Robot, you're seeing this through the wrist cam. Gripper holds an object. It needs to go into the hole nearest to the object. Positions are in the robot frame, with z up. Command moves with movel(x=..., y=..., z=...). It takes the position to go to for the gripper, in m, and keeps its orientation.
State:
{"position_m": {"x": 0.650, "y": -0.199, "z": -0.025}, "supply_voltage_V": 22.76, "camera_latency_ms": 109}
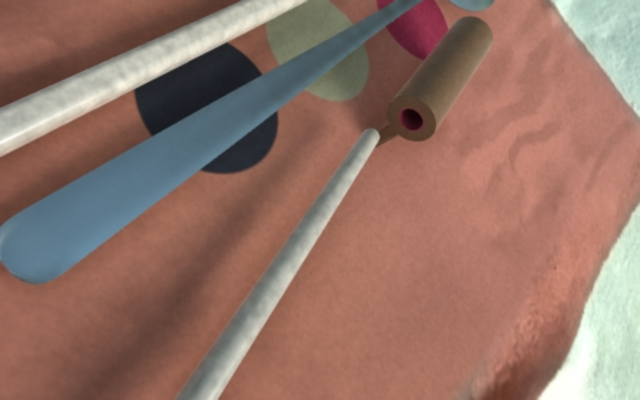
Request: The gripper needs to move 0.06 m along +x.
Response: movel(x=0.710, y=-0.199, z=-0.025)
